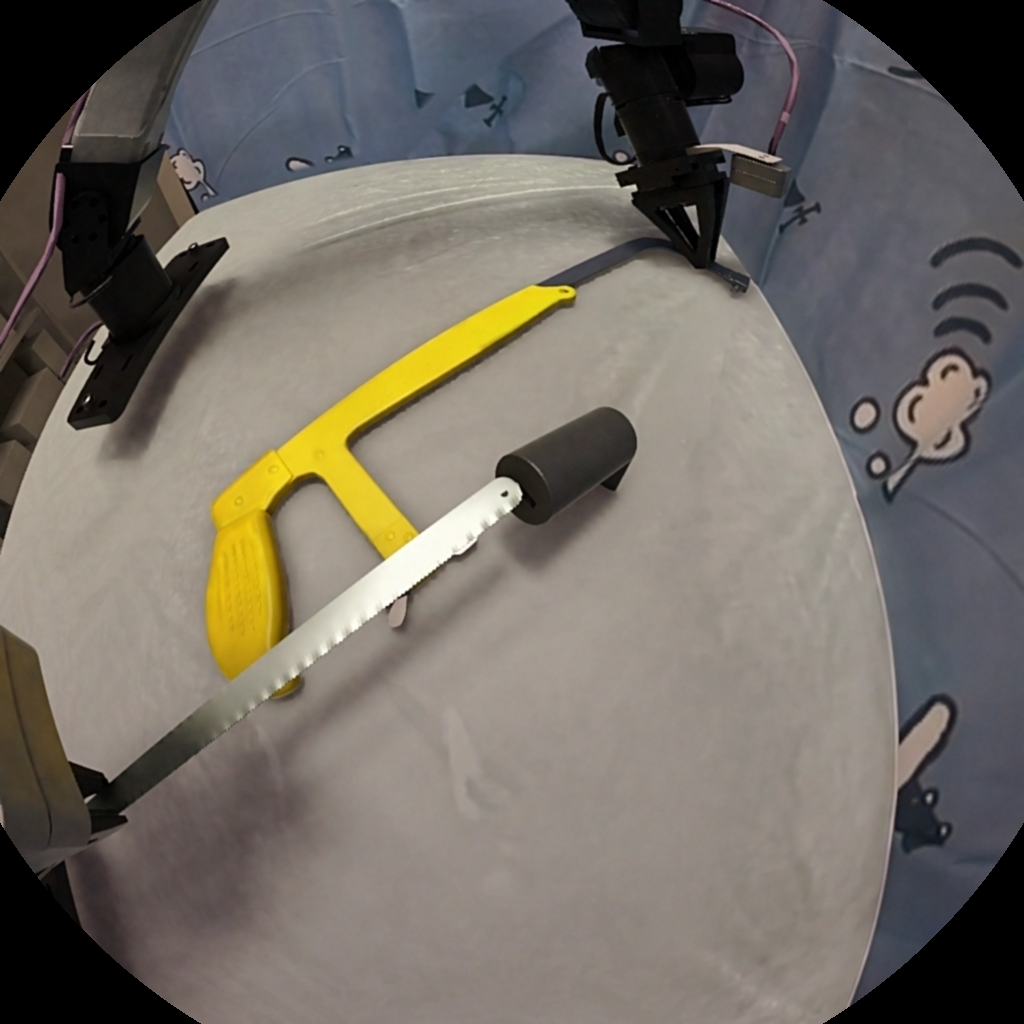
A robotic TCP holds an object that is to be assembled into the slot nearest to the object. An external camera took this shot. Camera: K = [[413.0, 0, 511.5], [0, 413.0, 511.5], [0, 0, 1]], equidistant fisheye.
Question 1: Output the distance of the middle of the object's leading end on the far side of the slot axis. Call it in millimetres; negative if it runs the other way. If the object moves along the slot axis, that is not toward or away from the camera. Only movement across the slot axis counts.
-7.6

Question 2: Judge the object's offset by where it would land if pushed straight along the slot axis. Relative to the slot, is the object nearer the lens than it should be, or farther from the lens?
Nearer

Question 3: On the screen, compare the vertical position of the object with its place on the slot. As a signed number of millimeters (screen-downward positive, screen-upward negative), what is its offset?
-2.8 mm

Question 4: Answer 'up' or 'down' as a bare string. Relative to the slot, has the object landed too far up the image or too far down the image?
up

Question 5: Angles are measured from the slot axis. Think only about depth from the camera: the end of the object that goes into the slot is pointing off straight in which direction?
Toward the camera

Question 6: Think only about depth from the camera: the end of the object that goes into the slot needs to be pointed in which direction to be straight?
Away from the camera

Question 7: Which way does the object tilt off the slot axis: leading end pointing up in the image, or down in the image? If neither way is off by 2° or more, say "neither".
Up

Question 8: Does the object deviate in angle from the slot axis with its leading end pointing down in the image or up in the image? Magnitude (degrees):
5.2° up
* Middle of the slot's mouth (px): (521, 491)
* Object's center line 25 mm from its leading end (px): (458, 528)
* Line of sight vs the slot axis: 54.2°
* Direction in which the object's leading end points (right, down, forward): [0.75, -0.58, 0.33]
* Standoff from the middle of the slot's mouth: 5.4 mm
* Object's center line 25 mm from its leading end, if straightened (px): (459, 518)
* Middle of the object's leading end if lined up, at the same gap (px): (511, 497)
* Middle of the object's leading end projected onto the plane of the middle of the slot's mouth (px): (528, 477)
